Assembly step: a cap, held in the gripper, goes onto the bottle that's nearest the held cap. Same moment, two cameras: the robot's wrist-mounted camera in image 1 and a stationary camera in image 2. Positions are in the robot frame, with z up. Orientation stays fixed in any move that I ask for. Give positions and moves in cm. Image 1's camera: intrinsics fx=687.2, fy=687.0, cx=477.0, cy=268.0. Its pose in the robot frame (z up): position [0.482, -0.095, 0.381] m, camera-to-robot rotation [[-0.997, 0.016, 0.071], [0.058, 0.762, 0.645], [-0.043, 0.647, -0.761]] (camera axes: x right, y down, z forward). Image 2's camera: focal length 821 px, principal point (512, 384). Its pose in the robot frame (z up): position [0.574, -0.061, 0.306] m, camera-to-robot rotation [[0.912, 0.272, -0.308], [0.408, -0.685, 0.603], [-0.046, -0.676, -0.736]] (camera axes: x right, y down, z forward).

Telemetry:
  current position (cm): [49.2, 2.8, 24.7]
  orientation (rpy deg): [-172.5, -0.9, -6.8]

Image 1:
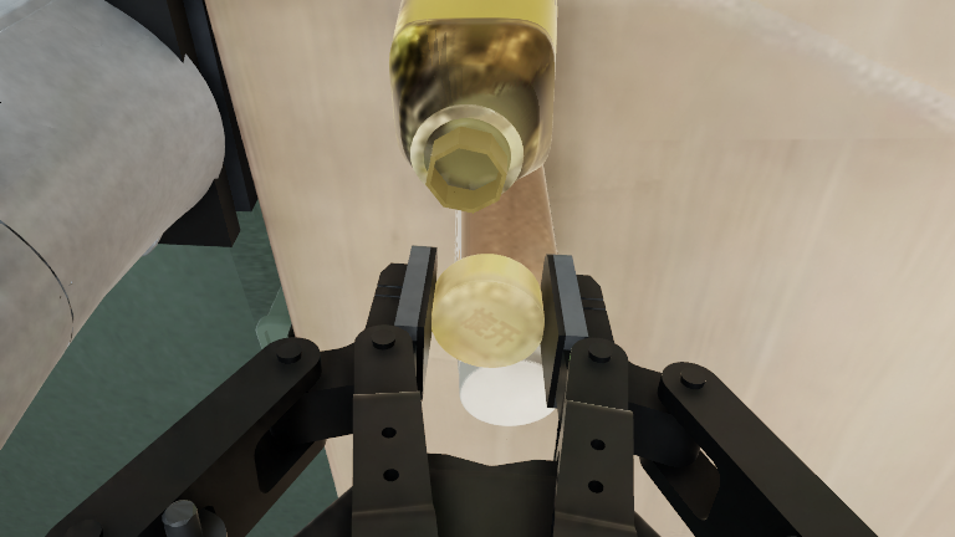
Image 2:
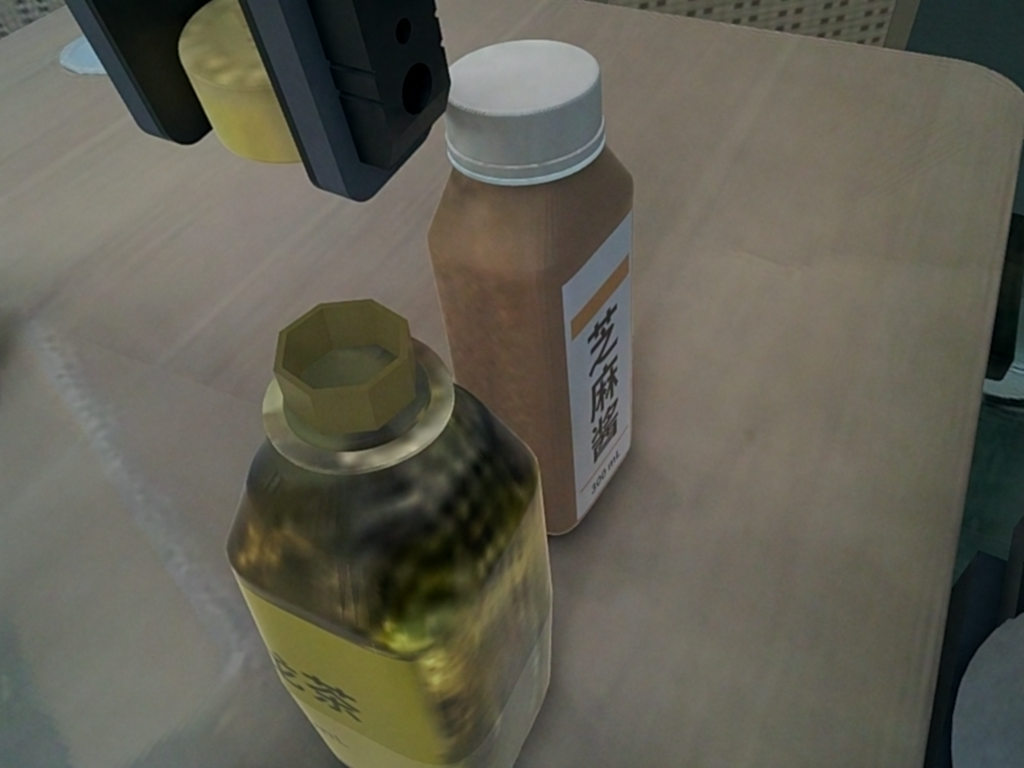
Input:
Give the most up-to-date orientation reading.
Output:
[-172.5, -0.9, -6.8]
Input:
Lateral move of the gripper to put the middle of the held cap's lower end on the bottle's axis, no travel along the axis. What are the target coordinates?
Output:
[49.9, 1.3, 24.7]
